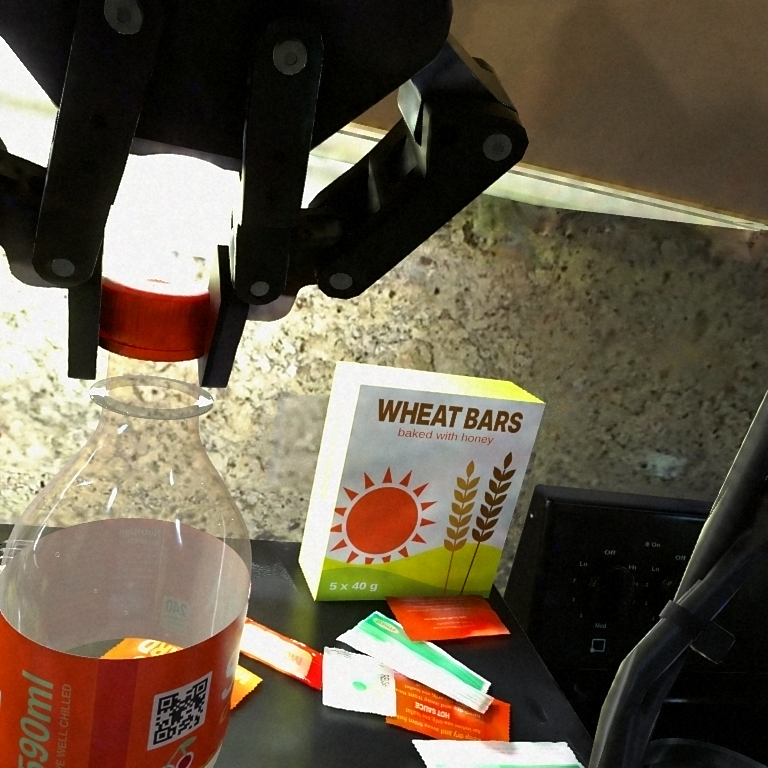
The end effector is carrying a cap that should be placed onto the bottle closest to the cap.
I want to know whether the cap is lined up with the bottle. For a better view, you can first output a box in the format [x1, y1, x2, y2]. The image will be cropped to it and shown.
[0, 240, 280, 520]
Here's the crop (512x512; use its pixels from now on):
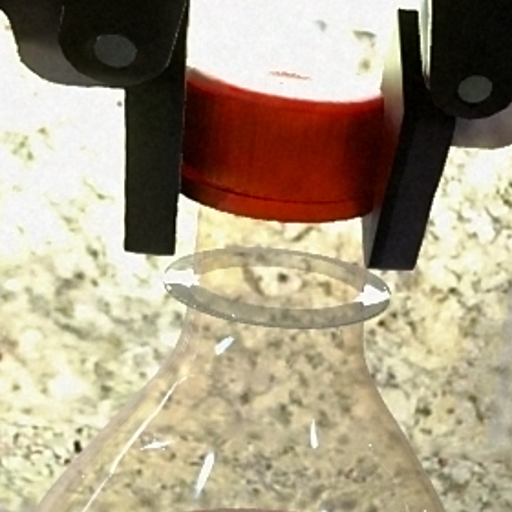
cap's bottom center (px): (277, 188)
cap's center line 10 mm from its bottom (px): (284, 124)
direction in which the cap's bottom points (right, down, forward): [-0.22, 0.92, 0.31]
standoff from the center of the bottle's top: 14.1 mm
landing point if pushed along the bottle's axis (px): (267, 277)
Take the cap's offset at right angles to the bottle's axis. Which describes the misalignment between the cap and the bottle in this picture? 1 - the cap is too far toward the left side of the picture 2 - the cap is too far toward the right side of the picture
1
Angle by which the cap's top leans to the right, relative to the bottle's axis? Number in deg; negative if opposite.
0
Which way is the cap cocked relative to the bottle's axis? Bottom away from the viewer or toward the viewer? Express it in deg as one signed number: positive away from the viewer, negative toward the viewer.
3
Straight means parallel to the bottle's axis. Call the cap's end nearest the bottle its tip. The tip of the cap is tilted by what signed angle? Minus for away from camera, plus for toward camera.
-3°
